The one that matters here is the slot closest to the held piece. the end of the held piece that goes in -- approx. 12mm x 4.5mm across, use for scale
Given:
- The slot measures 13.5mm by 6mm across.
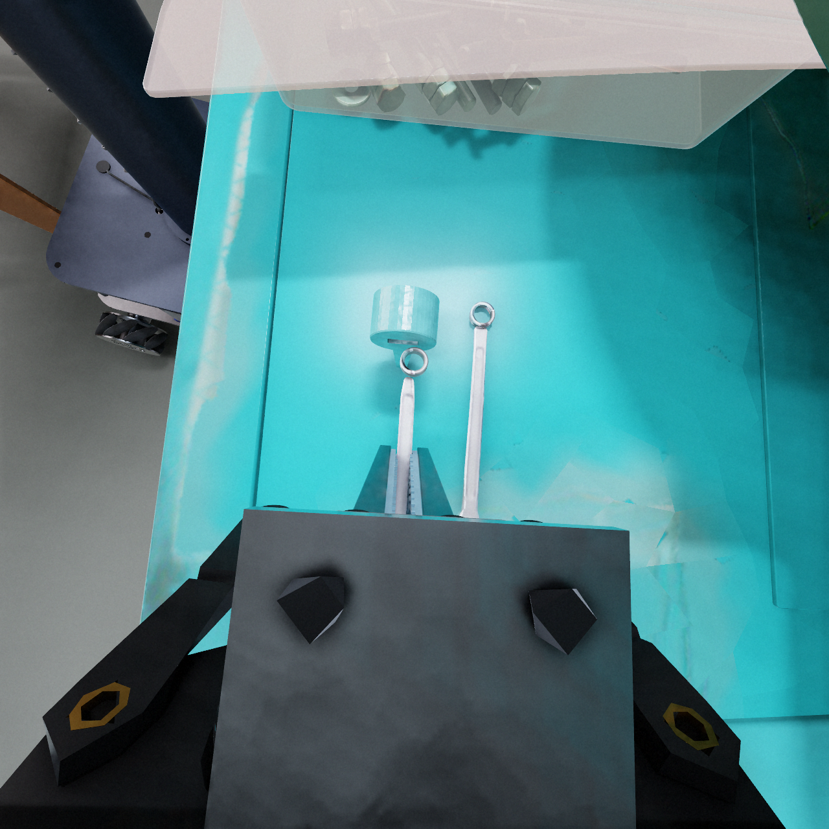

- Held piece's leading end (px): (414, 348)
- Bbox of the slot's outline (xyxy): [387, 338, 419, 345]
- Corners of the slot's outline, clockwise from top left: (387, 338), (419, 341), (418, 345), (387, 342)
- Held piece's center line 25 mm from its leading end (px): (411, 405)
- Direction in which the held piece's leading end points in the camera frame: [0.06, -0.98, 0.19]
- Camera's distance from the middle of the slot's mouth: 16.9 cm
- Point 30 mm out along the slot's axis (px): (397, 411)
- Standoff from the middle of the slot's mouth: 2 mm
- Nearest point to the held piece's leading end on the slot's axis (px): (402, 347)
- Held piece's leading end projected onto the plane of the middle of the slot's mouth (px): (415, 343)
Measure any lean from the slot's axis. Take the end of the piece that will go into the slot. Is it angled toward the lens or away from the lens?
Away from the lens
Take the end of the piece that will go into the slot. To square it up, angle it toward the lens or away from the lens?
Toward the lens
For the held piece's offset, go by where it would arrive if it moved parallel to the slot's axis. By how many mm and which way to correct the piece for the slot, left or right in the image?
5 mm left
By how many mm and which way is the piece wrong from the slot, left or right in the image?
5 mm right
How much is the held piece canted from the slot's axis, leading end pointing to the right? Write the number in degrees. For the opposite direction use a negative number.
-1
